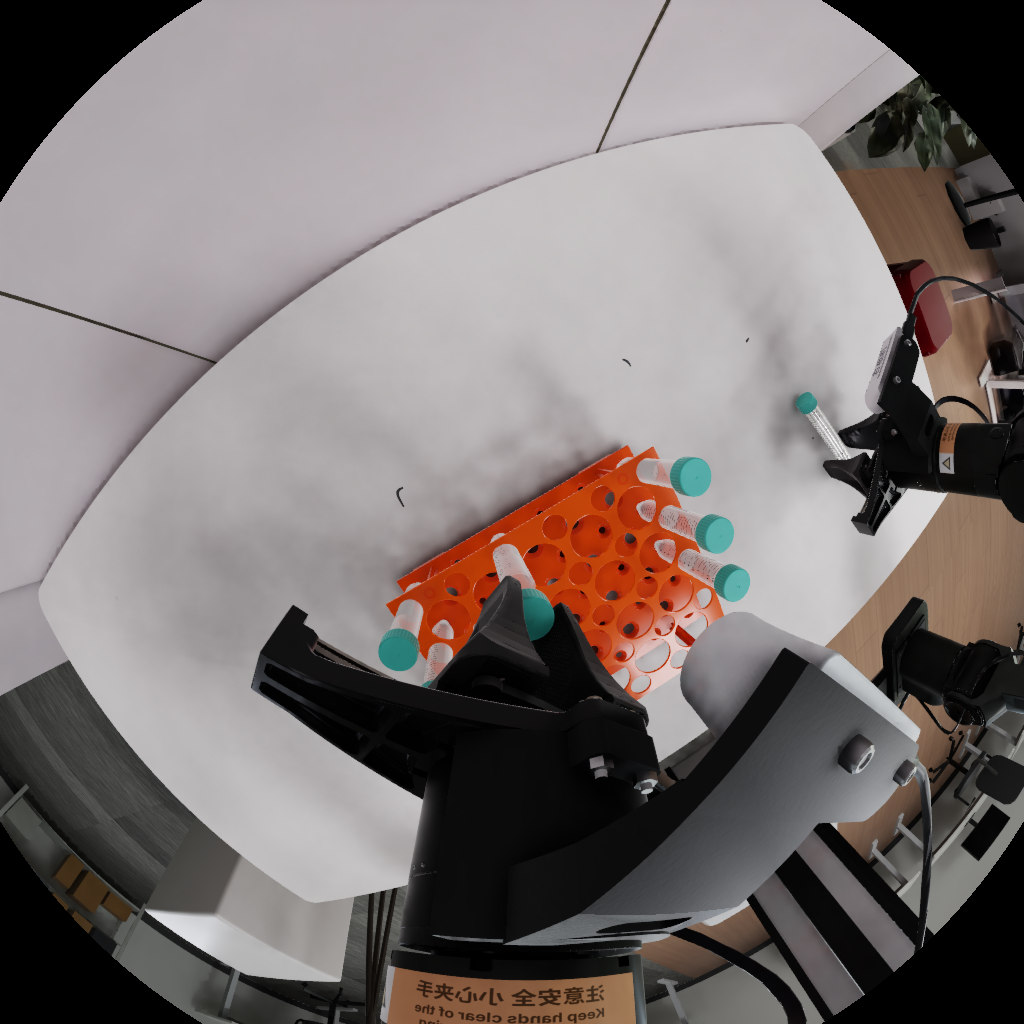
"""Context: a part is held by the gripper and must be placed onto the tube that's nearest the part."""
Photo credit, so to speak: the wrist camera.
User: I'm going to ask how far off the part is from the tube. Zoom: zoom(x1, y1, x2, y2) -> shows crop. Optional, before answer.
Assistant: zoom(460, 530, 570, 640)
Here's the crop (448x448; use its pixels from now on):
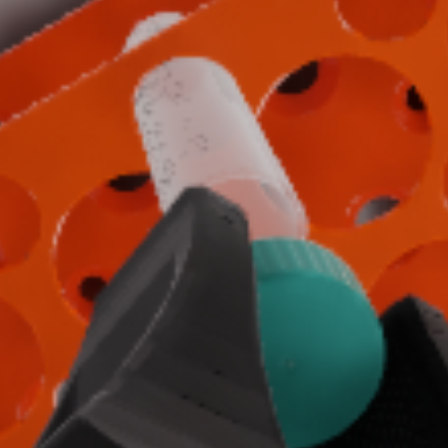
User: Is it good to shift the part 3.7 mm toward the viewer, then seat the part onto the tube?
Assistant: Yes. It's already straight, so go ahead.
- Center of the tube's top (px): [240, 234]
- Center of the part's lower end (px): [272, 326]
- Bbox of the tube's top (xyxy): [171, 169, 307, 298]
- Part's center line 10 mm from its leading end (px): [288, 362]
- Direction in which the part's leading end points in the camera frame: [-0.13, -0.16, 0.98]
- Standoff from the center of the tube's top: 21.0 mm
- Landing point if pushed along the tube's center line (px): [248, 261]
